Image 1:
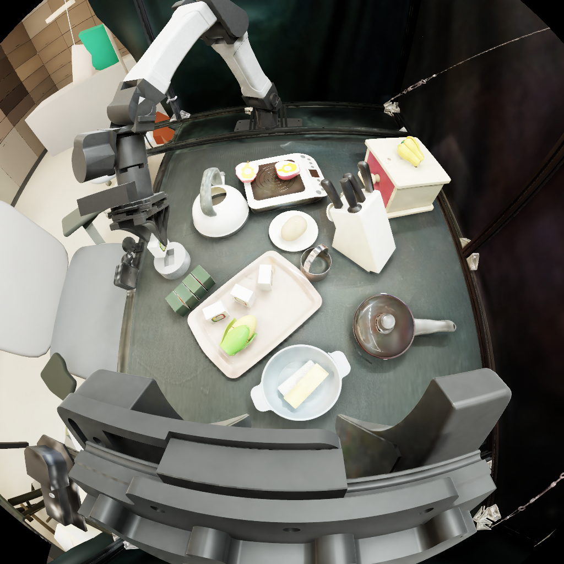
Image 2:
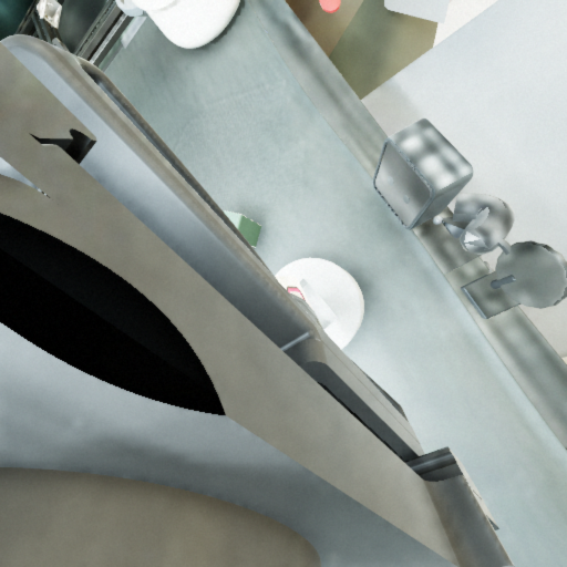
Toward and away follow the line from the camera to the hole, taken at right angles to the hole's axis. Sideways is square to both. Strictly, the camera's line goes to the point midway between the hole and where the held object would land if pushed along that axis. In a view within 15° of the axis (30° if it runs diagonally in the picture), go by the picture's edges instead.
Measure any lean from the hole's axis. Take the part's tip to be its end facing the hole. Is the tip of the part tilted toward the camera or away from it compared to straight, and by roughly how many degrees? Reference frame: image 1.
Toward the camera, 3°

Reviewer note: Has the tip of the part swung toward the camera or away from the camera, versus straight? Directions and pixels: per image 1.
The tip has swung 3° toward the camera.

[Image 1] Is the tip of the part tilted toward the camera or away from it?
toward

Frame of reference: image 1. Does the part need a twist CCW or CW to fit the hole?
It needs a 14° twist CCW.

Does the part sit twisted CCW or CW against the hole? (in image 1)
It sits twisted 14° CW.

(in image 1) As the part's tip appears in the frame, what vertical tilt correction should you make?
Tip tilted up

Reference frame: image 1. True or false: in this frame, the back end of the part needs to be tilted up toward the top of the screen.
False
